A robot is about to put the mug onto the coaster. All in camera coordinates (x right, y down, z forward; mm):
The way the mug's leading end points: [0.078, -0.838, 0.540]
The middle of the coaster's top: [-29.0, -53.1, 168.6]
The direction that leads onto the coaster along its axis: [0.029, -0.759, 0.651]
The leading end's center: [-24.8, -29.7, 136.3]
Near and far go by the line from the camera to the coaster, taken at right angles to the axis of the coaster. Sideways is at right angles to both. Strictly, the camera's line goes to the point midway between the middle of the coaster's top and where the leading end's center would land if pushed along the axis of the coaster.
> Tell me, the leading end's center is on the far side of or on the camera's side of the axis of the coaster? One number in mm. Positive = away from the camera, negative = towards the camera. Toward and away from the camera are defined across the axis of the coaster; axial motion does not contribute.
-10.5
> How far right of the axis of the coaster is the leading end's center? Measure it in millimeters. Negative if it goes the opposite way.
2.0
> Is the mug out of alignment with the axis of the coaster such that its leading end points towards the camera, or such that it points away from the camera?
Towards
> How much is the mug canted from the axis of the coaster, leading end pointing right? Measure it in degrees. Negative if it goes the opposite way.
0.1
